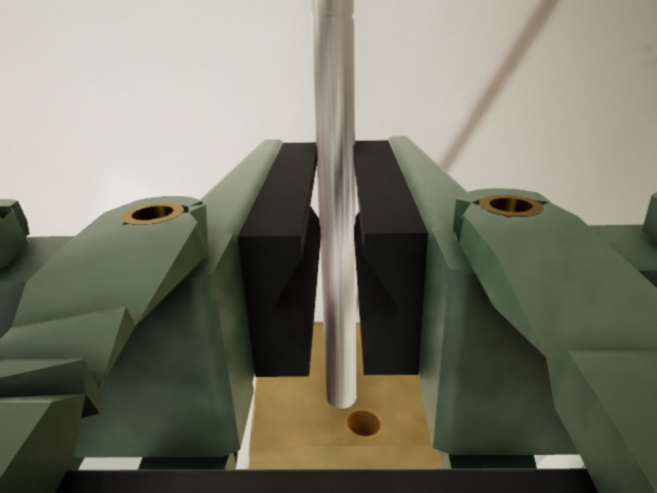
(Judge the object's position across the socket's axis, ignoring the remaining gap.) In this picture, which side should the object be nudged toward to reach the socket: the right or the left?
It should be nudged toward the right.
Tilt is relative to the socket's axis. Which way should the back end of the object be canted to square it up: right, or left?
It should be canted right.
